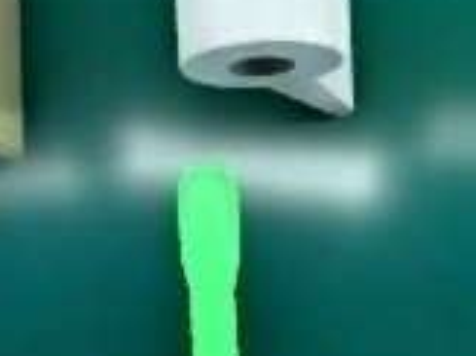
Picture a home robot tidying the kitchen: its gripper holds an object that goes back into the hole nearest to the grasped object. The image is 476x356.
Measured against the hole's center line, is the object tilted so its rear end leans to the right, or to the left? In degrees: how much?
Left, 0.3°
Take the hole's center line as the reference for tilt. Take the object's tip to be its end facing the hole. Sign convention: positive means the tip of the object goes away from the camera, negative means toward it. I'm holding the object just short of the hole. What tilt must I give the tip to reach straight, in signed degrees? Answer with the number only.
7.9
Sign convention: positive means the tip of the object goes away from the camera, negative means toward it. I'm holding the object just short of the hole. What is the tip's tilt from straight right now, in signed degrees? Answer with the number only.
-7.9
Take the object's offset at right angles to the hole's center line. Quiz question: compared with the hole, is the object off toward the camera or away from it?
Away from it
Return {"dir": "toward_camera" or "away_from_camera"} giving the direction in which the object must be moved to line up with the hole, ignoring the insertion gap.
{"dir": "toward_camera"}
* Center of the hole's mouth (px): [261, 67]
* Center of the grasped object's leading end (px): [206, 167]
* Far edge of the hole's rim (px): [260, 76]
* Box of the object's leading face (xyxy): [181, 166, 230, 168]
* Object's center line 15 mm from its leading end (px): [211, 268]
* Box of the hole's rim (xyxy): [227, 56, 295, 76]
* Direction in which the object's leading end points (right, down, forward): [-0.04, -0.99, -0.16]
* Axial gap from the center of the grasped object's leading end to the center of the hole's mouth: 12.7 mm
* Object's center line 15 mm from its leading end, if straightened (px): [211, 270]
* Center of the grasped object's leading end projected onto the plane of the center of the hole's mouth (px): [202, 79]
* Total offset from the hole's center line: 9.7 mm
